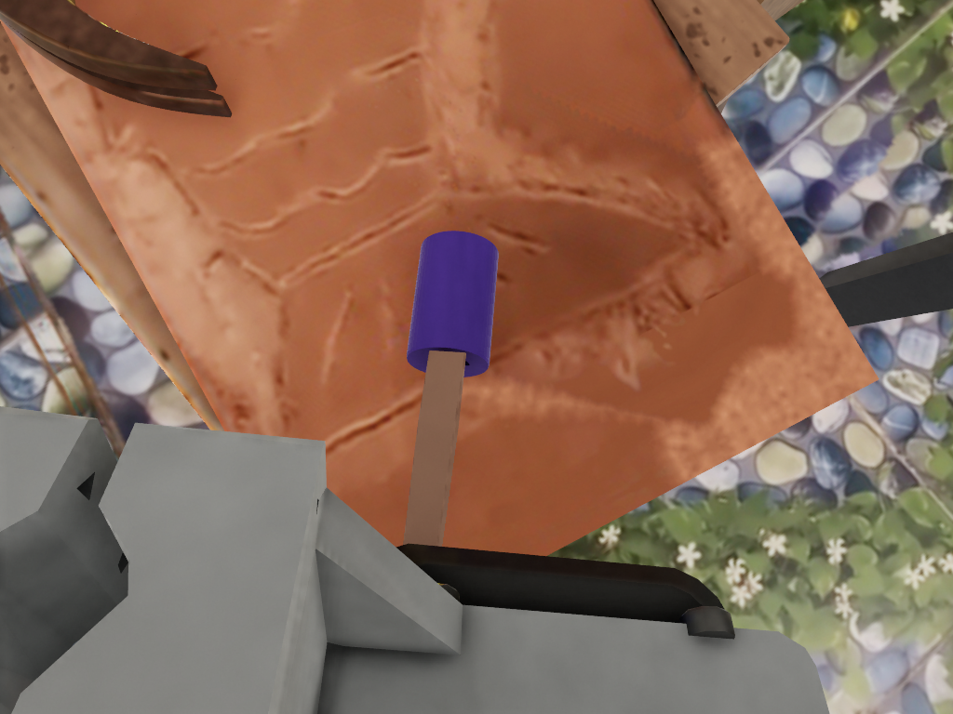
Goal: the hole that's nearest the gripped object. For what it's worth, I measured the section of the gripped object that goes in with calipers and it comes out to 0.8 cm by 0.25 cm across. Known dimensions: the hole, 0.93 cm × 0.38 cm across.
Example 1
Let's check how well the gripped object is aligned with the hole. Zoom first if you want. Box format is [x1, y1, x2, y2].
[330, 300, 580, 550]
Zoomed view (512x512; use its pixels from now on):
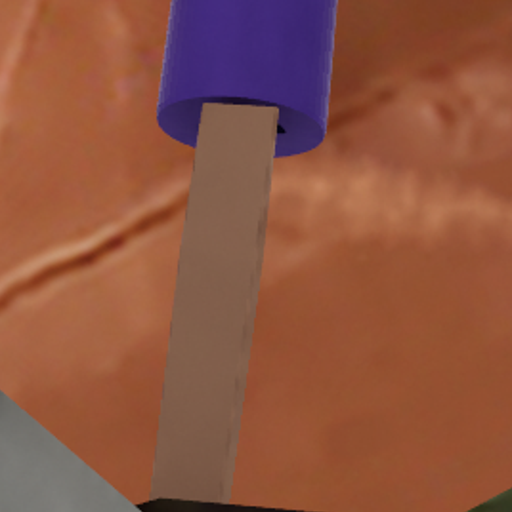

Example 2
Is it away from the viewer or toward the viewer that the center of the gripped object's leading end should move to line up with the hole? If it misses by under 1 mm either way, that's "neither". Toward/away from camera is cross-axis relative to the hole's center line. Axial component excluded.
Away

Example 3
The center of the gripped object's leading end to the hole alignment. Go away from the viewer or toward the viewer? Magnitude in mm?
Away, 8 mm

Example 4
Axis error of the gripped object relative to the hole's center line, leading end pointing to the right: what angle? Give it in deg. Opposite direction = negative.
1

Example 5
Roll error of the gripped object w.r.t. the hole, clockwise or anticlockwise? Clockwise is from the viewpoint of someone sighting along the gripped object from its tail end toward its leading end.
Clockwise

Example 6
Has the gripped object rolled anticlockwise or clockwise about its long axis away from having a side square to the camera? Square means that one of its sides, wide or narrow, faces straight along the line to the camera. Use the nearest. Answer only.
Anticlockwise

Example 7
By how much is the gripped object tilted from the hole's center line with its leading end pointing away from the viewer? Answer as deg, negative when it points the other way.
-10

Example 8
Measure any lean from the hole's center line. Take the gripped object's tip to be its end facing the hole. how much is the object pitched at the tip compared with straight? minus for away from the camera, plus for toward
+10°
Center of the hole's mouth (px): (240, 128)
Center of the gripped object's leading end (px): (240, 105)
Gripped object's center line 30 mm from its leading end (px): (201, 409)
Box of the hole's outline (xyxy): [193, 120, 287, 137]
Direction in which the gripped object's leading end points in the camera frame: [0.12, -0.97, 0.20]

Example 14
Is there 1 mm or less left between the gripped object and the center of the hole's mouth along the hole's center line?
Yes
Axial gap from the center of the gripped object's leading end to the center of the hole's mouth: 1 mm
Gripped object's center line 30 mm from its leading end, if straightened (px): (207, 406)
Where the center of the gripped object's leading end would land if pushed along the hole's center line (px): (241, 99)
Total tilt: 10°
